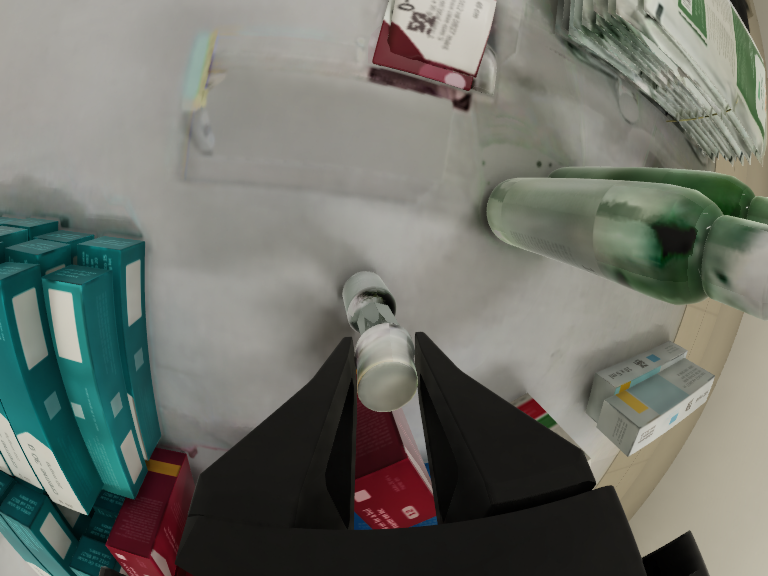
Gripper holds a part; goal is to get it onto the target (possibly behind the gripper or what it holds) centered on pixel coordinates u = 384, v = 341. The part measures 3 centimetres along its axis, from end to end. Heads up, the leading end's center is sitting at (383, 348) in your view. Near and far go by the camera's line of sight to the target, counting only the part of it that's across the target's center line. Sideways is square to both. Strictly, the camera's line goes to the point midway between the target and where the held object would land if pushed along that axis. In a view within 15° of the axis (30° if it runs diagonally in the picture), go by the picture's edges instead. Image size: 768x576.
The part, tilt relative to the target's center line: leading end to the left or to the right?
Right
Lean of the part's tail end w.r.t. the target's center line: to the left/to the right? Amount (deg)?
Left, 6°
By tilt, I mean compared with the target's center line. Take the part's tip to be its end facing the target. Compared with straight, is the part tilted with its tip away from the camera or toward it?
It's tilted with its tip away from the camera.
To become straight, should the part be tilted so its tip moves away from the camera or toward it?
It should be tilted so its tip moves toward the camera.
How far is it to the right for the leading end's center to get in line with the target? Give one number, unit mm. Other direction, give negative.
1.6
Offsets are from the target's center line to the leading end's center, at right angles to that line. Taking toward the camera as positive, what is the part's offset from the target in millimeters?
2.4 mm
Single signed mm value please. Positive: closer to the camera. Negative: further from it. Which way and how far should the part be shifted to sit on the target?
-2.4
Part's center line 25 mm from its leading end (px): (386, 380)
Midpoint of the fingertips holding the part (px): (384, 347)
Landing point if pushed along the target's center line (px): (379, 337)
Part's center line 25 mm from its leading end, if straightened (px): (398, 384)
